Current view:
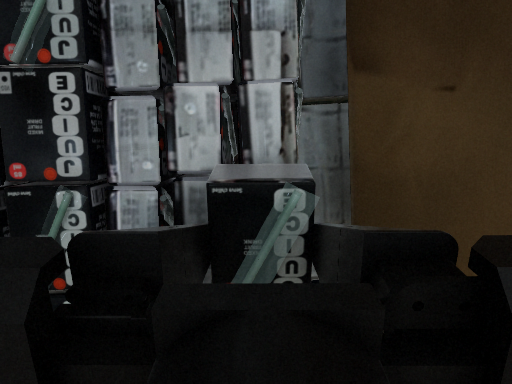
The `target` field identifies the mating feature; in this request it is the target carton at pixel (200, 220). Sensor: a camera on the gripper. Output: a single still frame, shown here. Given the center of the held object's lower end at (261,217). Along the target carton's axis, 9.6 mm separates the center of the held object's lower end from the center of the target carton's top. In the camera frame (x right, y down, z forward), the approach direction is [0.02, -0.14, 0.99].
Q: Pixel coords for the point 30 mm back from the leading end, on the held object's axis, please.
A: (261,243)
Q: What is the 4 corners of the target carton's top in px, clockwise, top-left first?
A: (171,177), (227,177), (228,262), (174,262)
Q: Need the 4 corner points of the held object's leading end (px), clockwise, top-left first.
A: (215,163), (306,163), (302,266), (220,266)
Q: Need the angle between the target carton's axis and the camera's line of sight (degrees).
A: 16°
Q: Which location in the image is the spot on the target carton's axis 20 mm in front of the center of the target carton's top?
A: (193,229)
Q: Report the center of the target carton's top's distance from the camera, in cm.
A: 20.4 cm
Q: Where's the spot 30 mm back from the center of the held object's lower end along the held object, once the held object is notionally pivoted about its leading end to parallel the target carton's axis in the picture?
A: (261,231)
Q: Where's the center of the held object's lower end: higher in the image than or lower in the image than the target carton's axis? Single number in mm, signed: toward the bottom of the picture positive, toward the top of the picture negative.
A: -4.3
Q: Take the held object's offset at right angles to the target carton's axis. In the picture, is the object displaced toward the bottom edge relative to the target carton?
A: No
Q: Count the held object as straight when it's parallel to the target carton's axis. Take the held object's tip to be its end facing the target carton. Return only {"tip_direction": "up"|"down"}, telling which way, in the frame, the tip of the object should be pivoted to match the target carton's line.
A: {"tip_direction": "down"}
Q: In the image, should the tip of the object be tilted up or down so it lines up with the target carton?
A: down
